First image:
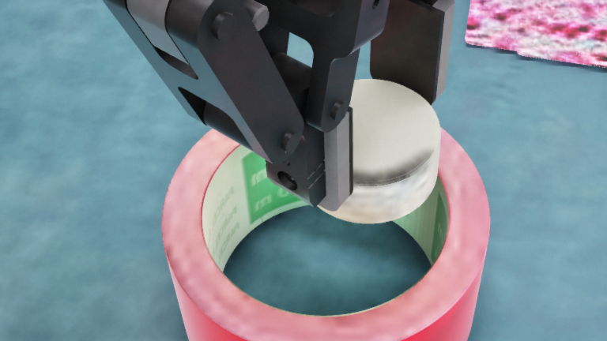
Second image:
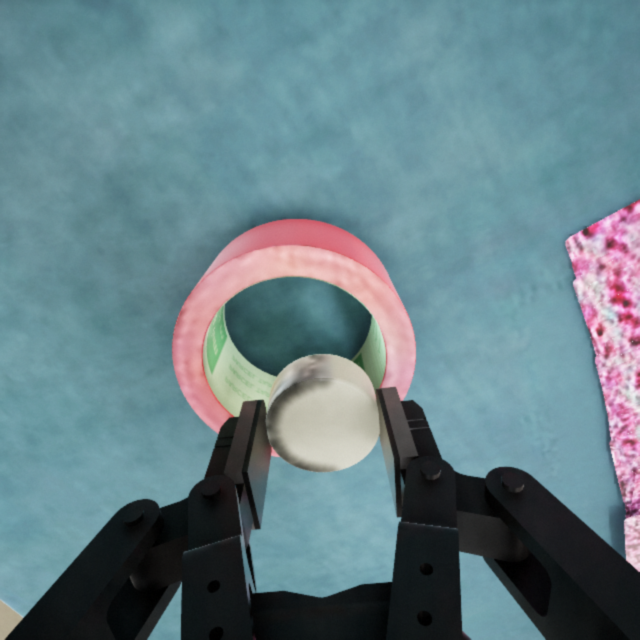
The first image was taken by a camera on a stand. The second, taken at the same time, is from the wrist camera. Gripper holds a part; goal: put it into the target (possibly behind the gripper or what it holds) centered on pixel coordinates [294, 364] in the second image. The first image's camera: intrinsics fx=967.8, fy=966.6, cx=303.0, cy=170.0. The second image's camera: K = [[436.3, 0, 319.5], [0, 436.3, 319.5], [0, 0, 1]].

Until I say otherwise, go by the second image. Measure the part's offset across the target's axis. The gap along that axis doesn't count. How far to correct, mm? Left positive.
11.2 mm
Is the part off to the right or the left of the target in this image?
The right
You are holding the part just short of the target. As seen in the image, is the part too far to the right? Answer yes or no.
Yes
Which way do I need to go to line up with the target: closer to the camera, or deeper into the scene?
Closer to the camera.
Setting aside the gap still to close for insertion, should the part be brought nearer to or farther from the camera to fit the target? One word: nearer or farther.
nearer
